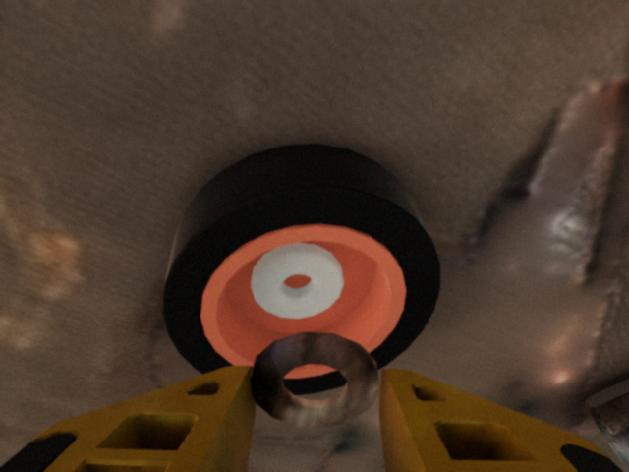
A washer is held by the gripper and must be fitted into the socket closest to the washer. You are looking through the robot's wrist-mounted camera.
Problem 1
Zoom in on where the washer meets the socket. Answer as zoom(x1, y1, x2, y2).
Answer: zoom(110, 92, 490, 472)
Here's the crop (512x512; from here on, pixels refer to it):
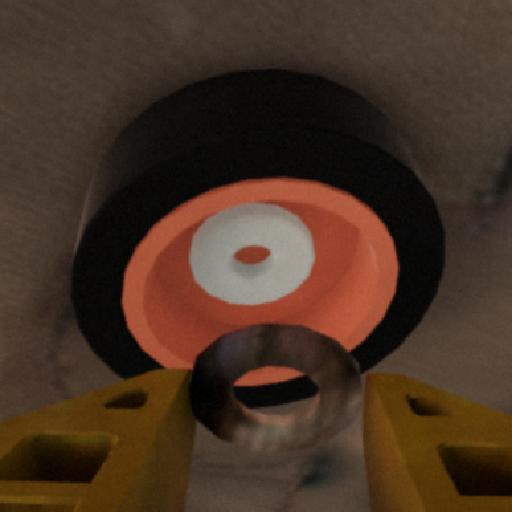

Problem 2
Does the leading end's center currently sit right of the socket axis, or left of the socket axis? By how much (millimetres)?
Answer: right, 1 mm

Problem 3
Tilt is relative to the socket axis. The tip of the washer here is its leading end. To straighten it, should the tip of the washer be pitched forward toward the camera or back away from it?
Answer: The tip should be pitched forward toward the camera.

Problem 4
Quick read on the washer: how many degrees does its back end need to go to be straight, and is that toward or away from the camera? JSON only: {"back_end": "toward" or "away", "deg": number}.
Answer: {"back_end": "away", "deg": 7}

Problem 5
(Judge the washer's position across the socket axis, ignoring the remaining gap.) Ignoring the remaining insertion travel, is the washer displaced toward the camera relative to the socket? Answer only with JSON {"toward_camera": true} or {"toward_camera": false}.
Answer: {"toward_camera": true}

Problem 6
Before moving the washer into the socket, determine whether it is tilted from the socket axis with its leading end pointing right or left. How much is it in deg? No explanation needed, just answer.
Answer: right, 7 deg

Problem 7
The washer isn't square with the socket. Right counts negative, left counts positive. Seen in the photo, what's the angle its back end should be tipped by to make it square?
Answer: -7°
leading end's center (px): (275, 386)
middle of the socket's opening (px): (261, 297)
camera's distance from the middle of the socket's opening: 11.3 cm
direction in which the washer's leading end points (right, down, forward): [0.02, -0.53, 0.85]

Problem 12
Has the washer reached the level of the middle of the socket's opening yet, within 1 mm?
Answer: no
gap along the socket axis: 21 mm
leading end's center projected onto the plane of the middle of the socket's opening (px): (262, 284)
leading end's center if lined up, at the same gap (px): (273, 400)
